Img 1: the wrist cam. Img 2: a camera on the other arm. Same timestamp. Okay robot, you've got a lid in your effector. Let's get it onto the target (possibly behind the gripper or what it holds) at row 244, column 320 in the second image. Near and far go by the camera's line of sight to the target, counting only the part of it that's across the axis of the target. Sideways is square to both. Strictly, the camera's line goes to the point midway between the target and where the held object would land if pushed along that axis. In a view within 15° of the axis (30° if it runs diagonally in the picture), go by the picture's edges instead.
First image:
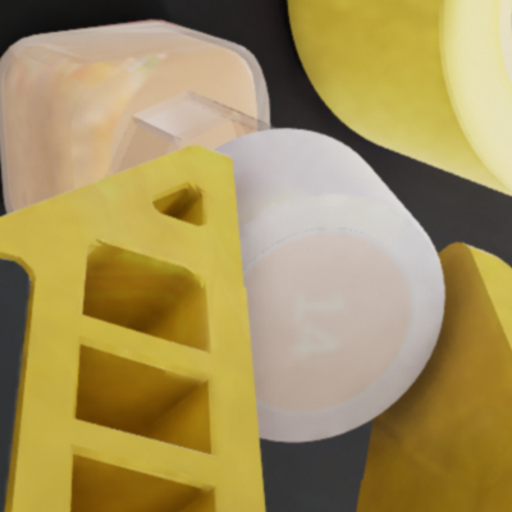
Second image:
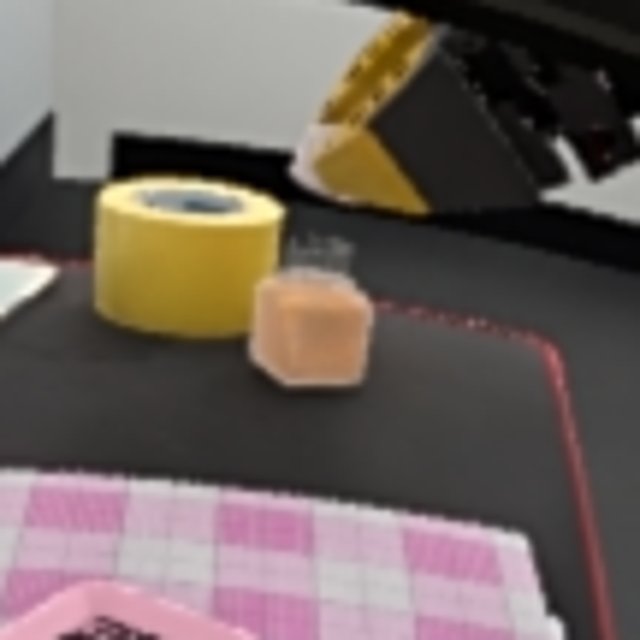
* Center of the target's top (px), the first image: (227, 195)

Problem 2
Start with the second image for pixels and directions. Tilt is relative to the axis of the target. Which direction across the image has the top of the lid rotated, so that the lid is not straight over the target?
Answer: Right

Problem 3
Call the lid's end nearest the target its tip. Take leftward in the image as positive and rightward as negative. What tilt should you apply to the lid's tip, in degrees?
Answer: -13.0°
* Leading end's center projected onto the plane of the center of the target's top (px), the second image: (324, 250)
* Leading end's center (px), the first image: (272, 245)
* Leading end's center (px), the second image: (332, 184)

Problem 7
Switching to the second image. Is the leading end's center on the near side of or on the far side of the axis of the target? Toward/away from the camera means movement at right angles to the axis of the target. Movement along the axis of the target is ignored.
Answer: Near side

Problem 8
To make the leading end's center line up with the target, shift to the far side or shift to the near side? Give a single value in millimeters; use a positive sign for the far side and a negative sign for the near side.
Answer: 7.1
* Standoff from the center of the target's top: 26.5 mm
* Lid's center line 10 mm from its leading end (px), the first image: (296, 285)
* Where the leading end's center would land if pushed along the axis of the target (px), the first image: (177, 190)
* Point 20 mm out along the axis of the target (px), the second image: (326, 195)
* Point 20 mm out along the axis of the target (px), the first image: (300, 234)

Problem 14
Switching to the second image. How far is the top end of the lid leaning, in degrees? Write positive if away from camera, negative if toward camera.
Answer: -7.8°

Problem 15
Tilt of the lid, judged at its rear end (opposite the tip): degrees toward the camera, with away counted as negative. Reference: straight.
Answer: 7.8°
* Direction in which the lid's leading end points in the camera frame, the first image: [-0.30, -0.26, 0.92]
